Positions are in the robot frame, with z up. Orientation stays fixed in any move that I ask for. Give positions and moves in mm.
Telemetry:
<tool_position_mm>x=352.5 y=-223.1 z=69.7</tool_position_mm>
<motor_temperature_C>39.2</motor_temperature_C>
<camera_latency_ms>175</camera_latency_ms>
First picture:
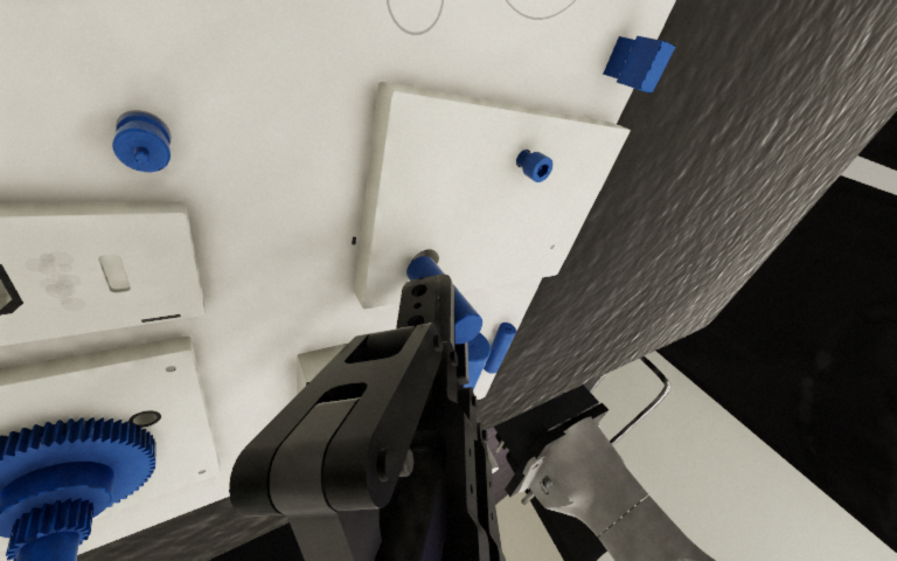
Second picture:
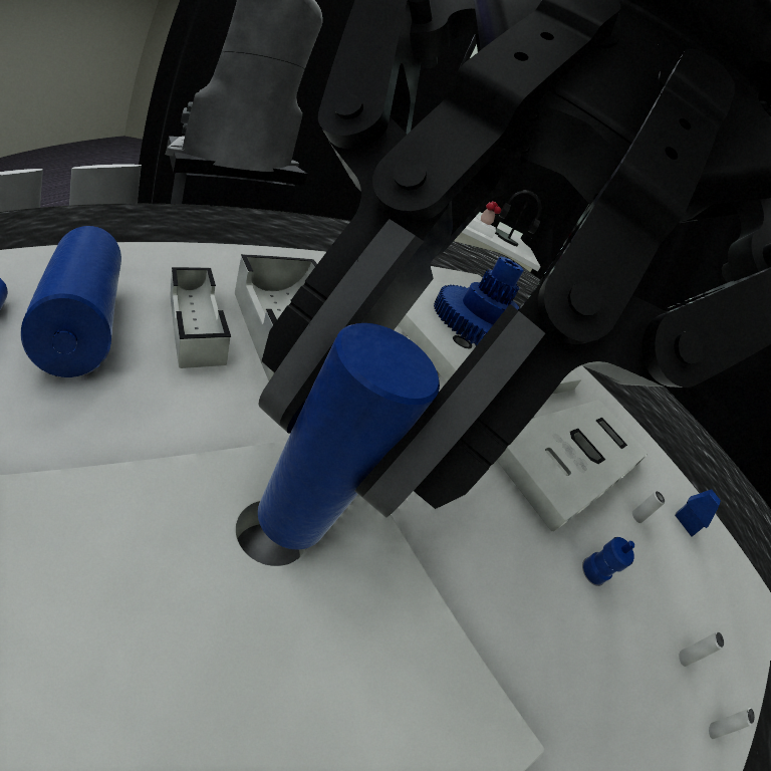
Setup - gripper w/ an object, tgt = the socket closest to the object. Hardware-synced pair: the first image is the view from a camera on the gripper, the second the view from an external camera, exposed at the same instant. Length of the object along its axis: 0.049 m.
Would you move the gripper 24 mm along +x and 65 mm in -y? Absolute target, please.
x=376.5 y=-288.1 z=69.7
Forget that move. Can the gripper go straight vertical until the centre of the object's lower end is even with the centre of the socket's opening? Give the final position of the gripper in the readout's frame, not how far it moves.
x=352.5 y=-223.1 z=65.9
